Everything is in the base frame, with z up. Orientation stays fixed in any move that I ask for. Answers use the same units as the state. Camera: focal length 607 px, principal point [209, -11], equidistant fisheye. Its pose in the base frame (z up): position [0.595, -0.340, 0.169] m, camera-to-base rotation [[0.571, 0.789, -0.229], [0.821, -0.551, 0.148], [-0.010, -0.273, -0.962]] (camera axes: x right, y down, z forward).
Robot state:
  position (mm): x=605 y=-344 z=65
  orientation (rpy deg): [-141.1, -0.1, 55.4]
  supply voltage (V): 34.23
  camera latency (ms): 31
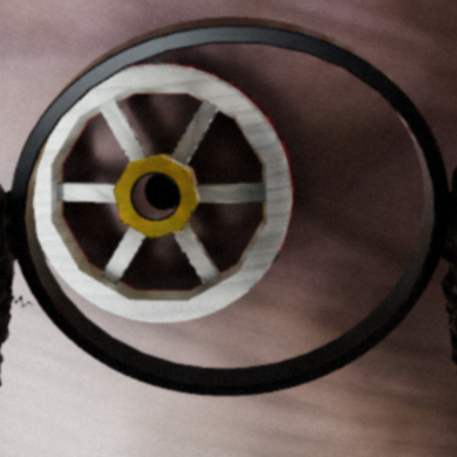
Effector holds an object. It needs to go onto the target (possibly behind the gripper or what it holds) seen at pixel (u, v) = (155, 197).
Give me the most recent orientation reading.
[-141.1, -0.1, 55.4]

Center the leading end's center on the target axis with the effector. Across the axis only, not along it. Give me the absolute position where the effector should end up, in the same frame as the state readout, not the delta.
x=594 y=-356 z=65
